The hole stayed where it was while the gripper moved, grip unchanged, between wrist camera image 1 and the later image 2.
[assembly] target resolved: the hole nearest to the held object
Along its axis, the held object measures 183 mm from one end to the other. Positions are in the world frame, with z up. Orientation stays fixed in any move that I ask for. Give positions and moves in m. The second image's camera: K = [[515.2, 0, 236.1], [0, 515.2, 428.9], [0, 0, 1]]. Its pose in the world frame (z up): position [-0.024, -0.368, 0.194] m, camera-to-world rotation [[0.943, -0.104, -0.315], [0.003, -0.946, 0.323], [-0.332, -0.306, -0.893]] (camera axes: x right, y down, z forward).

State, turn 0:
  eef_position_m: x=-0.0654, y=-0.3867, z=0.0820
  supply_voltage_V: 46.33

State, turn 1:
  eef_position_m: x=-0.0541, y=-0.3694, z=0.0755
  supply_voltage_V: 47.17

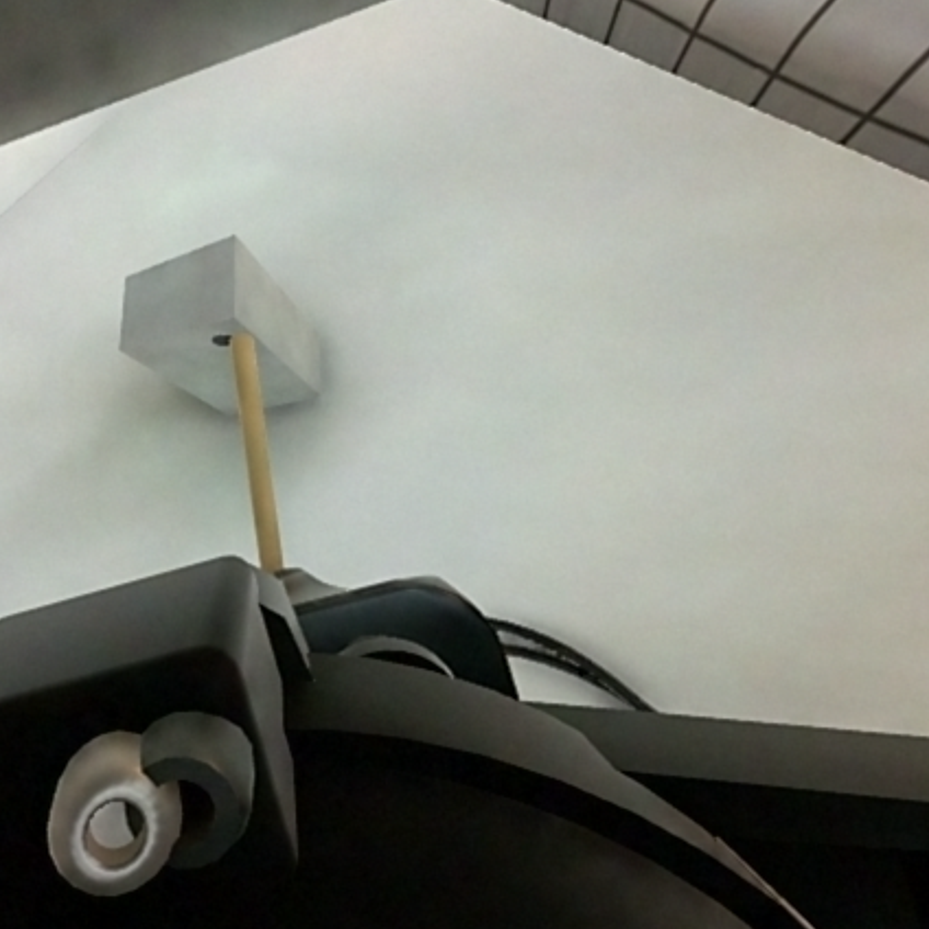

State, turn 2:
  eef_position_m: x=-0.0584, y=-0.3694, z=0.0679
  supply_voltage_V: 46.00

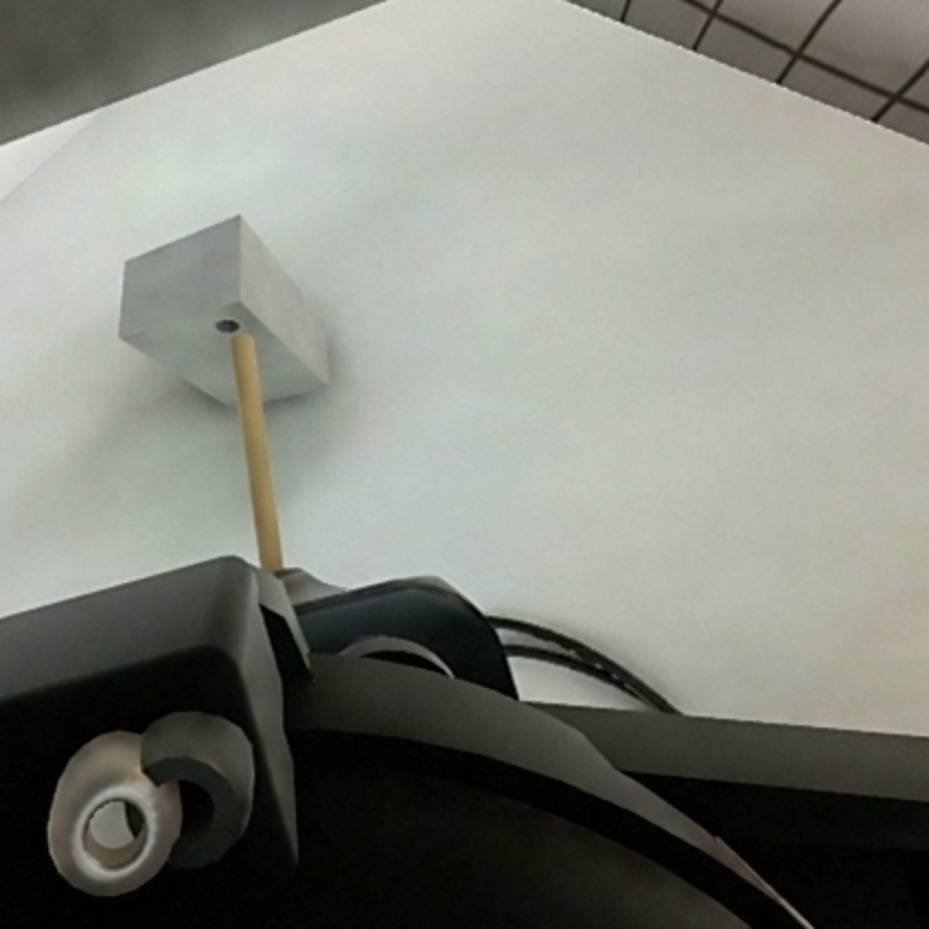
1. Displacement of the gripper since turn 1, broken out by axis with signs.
x=-0.0043, y=0.0000, z=-0.0076
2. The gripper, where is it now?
x=-0.0584, y=-0.3694, z=0.0679
